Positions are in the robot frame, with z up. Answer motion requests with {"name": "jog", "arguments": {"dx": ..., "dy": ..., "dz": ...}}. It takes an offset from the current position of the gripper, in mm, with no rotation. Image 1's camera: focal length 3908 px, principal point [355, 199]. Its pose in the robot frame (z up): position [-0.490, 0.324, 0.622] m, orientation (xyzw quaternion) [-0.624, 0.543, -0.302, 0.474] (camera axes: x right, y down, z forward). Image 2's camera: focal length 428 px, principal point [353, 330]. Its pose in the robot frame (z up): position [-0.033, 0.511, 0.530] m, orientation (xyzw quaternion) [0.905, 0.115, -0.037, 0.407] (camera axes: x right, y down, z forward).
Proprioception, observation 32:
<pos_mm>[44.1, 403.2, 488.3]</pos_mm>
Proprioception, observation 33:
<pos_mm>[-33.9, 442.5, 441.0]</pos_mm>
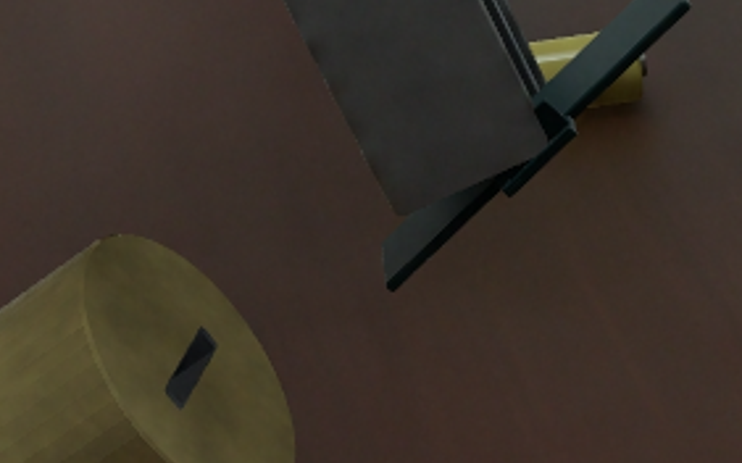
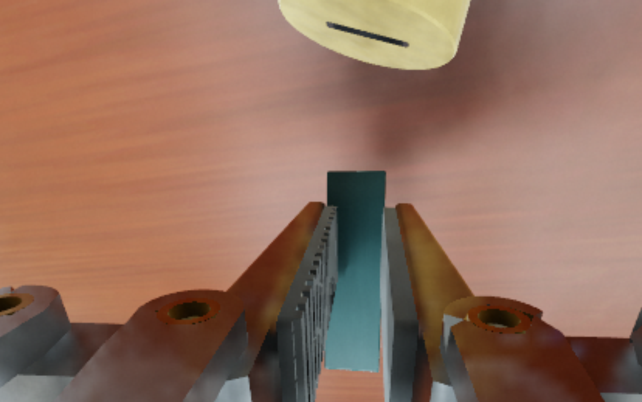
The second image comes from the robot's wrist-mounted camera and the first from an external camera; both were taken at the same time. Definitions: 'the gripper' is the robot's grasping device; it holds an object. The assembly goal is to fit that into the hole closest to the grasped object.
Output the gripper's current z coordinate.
441.0 mm
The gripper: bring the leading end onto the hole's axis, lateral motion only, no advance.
{"name": "jog", "arguments": {"dx": -4.3, "dy": 2.4, "dz": 3.9}}
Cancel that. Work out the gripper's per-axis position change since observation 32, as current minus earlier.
[-78.0, 39.3, -47.3]
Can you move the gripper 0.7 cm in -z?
{"name": "jog", "arguments": {"dx": 0.0, "dy": 0.0, "dz": -7.0}}
